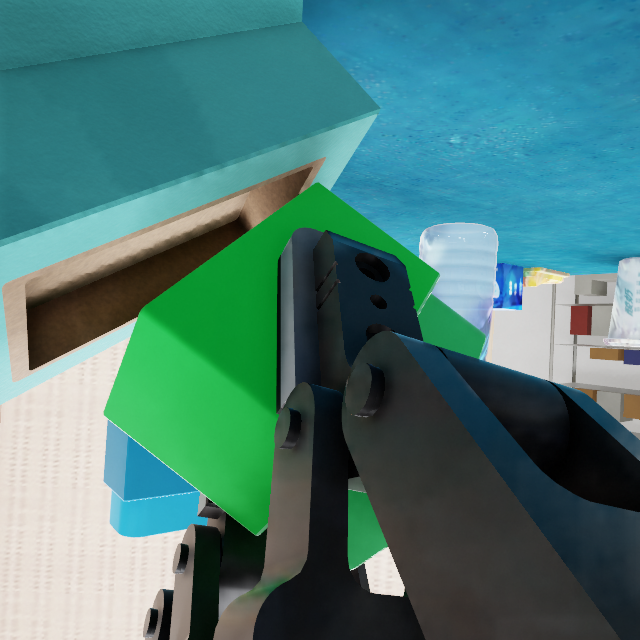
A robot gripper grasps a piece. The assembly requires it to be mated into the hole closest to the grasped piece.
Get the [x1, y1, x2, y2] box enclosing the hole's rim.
[24, 165, 314, 371]

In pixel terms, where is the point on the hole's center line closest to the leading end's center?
[208, 300]

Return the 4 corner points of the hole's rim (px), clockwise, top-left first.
[24, 281], [314, 165], [265, 252], [29, 371]

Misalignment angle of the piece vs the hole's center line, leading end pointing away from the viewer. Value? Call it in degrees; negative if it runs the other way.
-4

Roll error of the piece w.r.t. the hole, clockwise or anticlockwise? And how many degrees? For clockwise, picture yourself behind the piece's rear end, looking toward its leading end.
11 degrees clockwise

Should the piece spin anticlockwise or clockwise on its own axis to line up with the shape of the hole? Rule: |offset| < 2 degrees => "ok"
anticlockwise

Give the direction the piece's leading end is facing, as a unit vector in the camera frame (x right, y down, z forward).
[-0.79, -0.61, 0.04]

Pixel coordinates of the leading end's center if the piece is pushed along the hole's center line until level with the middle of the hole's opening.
[192, 246]

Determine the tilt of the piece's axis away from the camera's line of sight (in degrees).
78

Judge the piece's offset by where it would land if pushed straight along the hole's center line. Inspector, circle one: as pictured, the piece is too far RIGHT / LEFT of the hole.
Right

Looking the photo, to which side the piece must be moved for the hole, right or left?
Left

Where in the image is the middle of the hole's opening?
[179, 263]

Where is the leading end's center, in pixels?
[222, 283]

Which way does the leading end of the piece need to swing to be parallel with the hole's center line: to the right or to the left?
right

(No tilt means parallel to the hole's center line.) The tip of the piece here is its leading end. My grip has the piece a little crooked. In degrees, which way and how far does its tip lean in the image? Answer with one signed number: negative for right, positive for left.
14°
